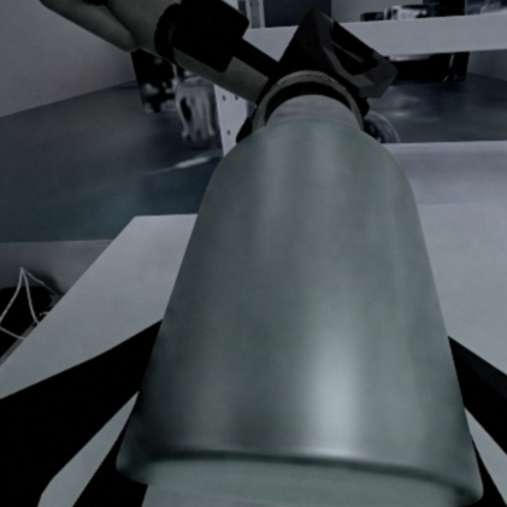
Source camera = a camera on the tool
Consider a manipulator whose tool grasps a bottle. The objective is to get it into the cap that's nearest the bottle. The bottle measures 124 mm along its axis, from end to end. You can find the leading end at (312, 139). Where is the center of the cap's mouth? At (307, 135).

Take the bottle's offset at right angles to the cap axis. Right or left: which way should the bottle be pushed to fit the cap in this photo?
It should be pushed to the left.
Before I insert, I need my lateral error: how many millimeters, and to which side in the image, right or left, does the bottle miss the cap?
2 mm, right
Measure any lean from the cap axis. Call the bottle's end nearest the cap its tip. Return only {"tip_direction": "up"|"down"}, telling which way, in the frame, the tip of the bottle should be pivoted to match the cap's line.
{"tip_direction": "down"}
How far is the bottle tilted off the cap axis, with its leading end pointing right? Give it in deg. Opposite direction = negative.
1
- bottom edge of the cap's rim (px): (306, 182)
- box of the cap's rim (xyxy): [257, 81, 358, 182]
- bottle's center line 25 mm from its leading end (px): (310, 176)
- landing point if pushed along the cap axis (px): (312, 134)
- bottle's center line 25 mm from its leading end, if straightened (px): (311, 156)
